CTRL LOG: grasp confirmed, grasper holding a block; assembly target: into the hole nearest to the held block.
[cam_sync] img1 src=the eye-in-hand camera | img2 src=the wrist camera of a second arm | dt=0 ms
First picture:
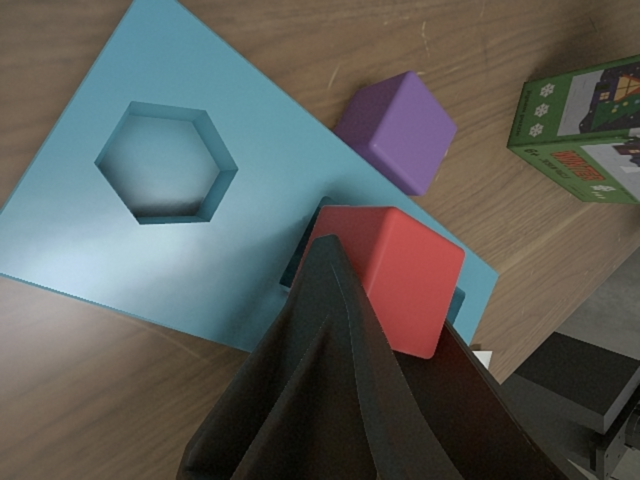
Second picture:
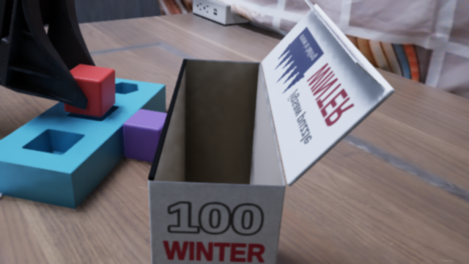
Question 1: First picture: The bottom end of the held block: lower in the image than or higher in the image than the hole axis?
lower

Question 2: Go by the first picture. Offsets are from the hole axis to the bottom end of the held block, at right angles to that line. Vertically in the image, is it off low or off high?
Low

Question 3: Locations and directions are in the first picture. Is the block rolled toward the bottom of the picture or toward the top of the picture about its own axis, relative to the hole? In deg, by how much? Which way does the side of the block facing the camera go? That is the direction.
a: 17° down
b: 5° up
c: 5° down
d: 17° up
c

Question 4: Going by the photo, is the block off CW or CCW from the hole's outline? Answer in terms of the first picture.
It's off 5° CCW.

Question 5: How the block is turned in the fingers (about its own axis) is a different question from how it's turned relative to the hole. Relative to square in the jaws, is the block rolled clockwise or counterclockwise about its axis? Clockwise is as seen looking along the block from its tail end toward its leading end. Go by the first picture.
counterclockwise
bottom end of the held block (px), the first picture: (340, 267)
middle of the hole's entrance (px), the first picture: (337, 260)
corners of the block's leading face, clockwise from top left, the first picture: (320, 203), (388, 240), (358, 324), (283, 300)
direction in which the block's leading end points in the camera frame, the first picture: [-0.53, -0.10, 0.84]
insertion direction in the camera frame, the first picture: [-0.52, -0.15, 0.84]
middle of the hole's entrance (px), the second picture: (93, 111)
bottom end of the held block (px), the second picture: (90, 107)
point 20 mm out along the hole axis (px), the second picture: (91, 94)
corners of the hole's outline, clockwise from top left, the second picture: (65, 116), (85, 101), (119, 106), (101, 121)
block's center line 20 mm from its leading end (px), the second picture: (90, 90)
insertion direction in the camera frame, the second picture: [-0.05, 0.89, 0.45]
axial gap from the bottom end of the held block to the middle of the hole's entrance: 4 mm
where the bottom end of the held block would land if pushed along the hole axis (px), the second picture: (91, 110)
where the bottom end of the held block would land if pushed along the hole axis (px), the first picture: (335, 265)
